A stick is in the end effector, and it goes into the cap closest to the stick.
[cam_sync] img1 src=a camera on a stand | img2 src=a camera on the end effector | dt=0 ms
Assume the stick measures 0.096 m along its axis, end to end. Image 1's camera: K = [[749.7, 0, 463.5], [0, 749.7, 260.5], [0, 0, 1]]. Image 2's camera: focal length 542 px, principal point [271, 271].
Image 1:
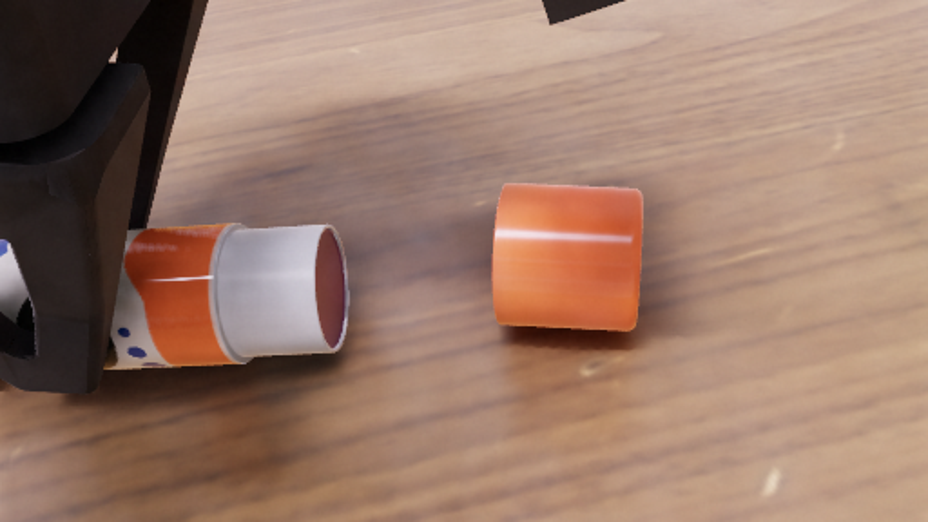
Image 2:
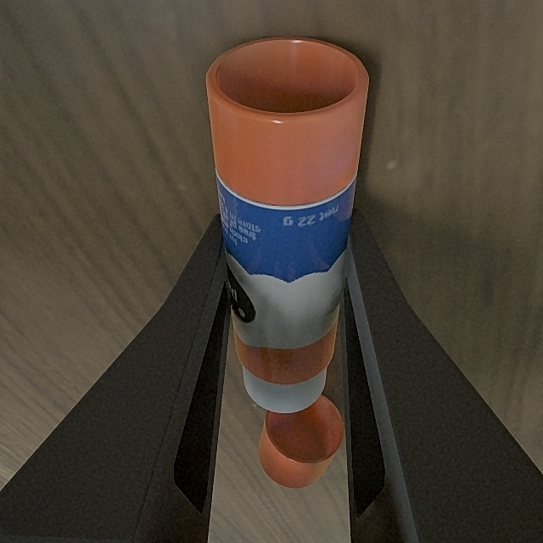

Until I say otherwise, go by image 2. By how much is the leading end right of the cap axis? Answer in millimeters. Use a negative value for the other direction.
-11.1

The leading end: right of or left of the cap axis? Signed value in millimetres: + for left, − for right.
11.1

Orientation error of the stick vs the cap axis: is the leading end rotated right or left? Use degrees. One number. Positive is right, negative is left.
8.1

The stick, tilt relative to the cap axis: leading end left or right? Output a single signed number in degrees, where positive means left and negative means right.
-8.1

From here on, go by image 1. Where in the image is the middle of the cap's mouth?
[503, 253]

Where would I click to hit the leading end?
[333, 288]

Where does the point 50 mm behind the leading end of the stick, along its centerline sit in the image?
[83, 301]

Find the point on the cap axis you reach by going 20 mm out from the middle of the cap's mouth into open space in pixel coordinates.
[403, 249]

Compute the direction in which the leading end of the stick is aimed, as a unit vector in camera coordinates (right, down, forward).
[0.99, -0.06, -0.09]

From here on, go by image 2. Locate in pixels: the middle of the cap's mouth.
[304, 424]

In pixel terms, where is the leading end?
[284, 375]

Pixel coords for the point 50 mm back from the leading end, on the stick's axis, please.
[285, 262]

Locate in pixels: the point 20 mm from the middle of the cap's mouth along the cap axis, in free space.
[316, 396]

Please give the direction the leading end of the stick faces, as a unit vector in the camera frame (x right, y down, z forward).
[0.01, 0.66, 0.75]

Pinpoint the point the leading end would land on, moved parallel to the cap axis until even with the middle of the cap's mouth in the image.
[270, 422]

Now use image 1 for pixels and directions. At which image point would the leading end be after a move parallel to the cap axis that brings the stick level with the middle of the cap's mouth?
[494, 297]
